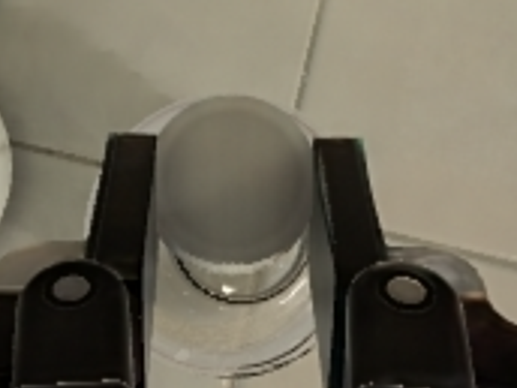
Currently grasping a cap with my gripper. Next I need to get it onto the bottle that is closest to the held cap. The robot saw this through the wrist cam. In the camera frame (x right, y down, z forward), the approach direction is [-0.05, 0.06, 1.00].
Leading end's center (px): (229, 190)
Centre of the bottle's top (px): (243, 232)
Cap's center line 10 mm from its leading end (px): (232, 180)
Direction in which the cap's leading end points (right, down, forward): [-0.03, 0.17, 0.99]
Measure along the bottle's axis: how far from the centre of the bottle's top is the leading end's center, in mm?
Can't tell exactly from nearly end-on: roughly 21 to 43 mm. A side view would help.
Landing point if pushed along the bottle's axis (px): (220, 197)
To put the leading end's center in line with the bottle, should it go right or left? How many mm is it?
4.0 mm right
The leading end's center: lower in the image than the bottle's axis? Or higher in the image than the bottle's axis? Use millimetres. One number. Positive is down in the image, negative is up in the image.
-6.3
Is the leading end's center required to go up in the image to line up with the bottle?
No
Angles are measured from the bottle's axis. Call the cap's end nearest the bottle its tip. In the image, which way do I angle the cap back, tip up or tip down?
Tip up
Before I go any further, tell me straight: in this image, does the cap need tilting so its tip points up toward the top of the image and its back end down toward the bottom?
Yes
